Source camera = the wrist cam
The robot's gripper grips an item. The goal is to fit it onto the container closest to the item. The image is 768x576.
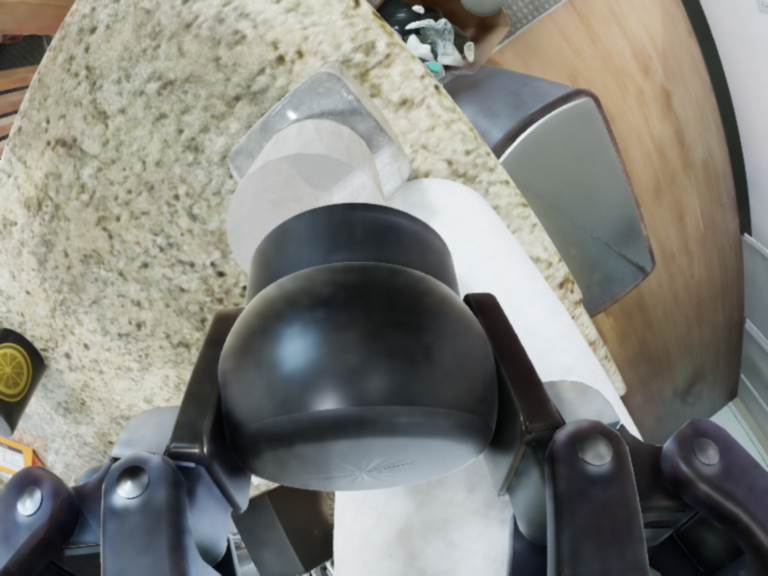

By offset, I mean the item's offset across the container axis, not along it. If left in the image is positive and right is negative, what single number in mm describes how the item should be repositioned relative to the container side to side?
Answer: +11 mm
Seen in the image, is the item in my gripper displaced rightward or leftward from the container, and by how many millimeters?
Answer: Rightward, 11 mm
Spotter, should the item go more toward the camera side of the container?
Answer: Yes
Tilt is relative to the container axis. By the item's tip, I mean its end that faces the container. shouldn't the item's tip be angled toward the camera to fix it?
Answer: no
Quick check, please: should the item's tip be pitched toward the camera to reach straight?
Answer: No
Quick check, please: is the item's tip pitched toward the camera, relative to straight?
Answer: Yes
